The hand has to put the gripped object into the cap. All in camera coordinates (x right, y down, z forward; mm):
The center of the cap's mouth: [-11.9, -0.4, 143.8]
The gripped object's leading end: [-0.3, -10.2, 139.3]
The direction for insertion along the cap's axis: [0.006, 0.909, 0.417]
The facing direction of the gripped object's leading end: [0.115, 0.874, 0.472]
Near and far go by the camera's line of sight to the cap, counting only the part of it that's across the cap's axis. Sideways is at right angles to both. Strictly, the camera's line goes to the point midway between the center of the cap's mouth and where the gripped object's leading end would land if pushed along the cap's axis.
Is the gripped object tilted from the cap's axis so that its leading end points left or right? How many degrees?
right, 6.4 degrees
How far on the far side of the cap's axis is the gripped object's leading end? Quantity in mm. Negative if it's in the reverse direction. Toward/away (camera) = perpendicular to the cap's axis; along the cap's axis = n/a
-0.6
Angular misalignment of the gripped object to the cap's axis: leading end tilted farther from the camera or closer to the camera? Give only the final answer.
farther
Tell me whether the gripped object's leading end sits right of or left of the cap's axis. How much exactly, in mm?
right, 11.7 mm
